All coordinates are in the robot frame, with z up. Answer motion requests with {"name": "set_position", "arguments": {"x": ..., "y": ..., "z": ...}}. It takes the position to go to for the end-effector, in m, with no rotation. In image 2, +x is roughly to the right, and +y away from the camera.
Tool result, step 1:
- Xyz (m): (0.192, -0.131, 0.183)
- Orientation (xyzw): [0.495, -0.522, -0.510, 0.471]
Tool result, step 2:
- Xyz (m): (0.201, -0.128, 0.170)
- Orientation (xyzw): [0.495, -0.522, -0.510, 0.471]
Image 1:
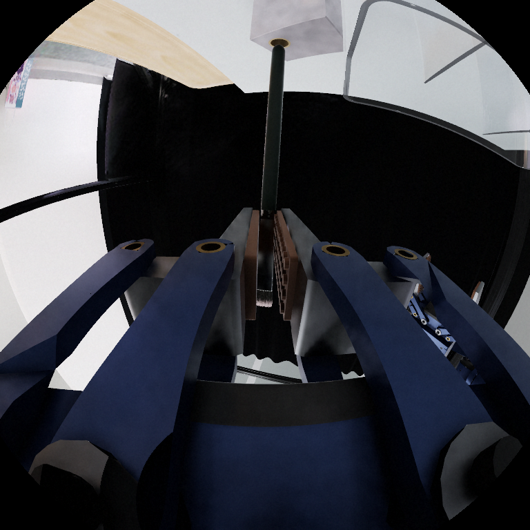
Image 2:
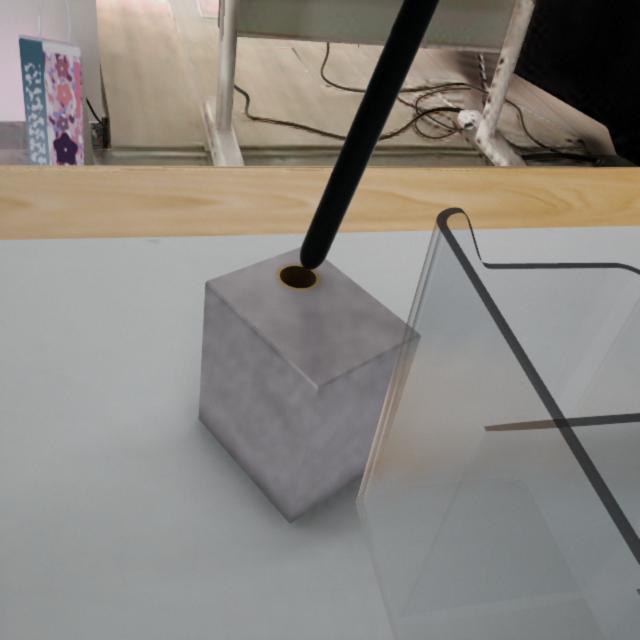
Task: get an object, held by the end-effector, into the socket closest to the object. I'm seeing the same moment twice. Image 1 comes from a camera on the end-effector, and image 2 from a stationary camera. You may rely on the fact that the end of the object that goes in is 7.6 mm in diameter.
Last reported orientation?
[0.495, -0.522, -0.510, 0.471]
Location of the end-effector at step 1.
(0.192, -0.131, 0.183)
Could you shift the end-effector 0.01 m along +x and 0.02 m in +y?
{"name": "set_position", "arguments": {"x": 0.211, "y": -0.108, "z": 0.170}}
